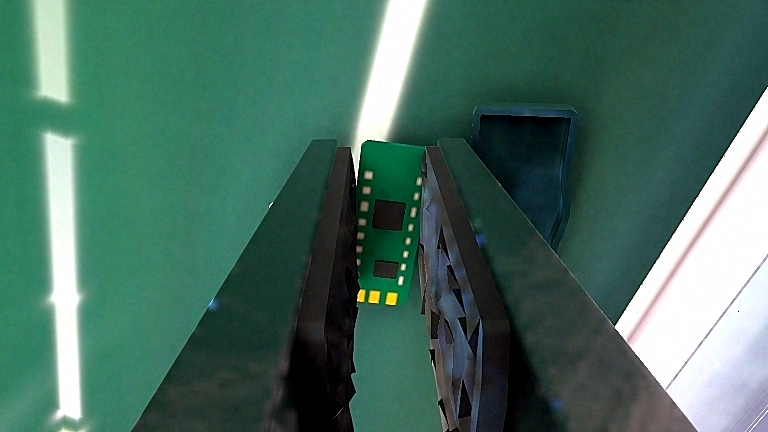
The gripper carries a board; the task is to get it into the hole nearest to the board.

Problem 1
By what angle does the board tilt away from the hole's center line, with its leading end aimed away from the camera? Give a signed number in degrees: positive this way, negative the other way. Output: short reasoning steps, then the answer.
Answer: If it were straight, the board would be seen about 29° from end-on
It's seen about 29° from end-on
Its back end leans 29 - 29 = 0°
Final answer: 0

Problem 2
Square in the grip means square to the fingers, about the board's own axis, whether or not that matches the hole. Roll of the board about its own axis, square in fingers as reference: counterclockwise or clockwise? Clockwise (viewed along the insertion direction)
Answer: clockwise

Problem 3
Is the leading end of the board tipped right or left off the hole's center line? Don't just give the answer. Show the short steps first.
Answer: Leading end at (385, 227)
10 mm back along its center line: (387, 260)
If it were straight, that would be at (372, 258)
The difference has a component of 14.2 px right
At about 6.92 px/mm, that's 14.2 / 6.92 = 2.1 mm
Its back end leans asin(2.1 / 10) = 12° that way, so its leading end points left
Final answer: left

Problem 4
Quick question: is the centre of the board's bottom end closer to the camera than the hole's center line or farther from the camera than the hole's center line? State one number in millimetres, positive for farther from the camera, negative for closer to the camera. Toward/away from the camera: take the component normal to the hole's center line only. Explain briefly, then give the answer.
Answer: Leading end at (385, 227), hole at (514, 210)
Gap along the axis ≈ 4.7 mm
Pushed straight in, it lands at (390, 215)
Its miss has a component of 23.0 px farther from the camera
Scale that way ≈ 5.48 px/mm
Offset = 23.0 / 5.48 = 4.2 mm
Final answer: 4.2

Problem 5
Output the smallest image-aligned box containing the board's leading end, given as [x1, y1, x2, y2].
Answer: [342, 138, 435, 301]

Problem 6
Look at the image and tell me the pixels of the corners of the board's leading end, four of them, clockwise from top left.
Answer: (362, 138), (435, 147), (405, 301), (342, 295)

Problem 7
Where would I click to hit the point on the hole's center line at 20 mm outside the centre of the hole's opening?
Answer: (521, 277)

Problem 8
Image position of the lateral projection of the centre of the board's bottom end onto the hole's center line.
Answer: (515, 223)

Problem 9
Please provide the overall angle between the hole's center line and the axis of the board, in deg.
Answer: 12°
